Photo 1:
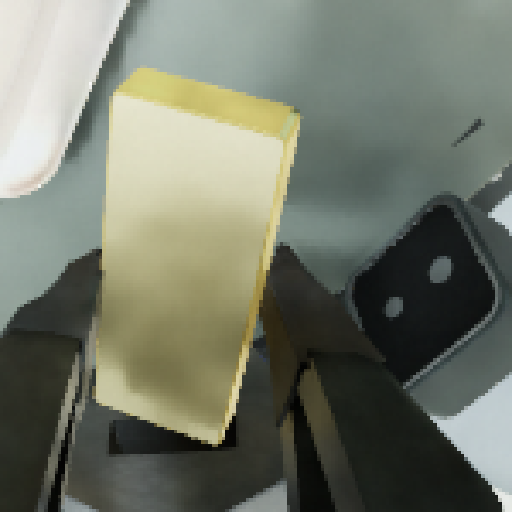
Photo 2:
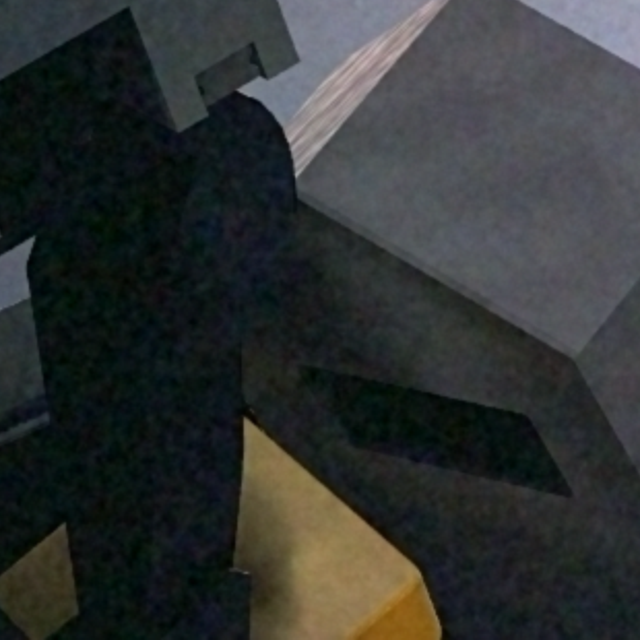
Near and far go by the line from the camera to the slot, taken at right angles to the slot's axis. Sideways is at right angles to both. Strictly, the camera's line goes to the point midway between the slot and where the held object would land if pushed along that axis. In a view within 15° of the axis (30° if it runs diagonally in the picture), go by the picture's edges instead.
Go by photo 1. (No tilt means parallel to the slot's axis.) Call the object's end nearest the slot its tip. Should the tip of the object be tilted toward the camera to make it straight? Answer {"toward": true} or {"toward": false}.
{"toward": true}
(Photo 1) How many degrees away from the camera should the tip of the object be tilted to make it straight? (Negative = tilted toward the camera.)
-5°
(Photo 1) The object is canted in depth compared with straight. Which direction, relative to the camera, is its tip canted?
Away from the camera
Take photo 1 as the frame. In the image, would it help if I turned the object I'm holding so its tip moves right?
Yes
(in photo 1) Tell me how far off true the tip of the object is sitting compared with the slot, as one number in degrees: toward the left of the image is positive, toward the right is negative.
14°
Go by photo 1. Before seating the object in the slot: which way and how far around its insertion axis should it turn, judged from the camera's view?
counterclockwise 19°
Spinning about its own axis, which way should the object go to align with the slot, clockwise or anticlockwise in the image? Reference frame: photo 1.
It should go anticlockwise.
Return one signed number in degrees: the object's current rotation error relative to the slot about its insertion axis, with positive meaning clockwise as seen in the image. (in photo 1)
19
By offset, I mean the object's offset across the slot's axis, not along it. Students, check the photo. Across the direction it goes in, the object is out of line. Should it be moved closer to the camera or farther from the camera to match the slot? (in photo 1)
Farther
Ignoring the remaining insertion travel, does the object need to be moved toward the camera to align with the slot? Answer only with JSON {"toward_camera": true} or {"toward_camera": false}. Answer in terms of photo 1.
{"toward_camera": false}
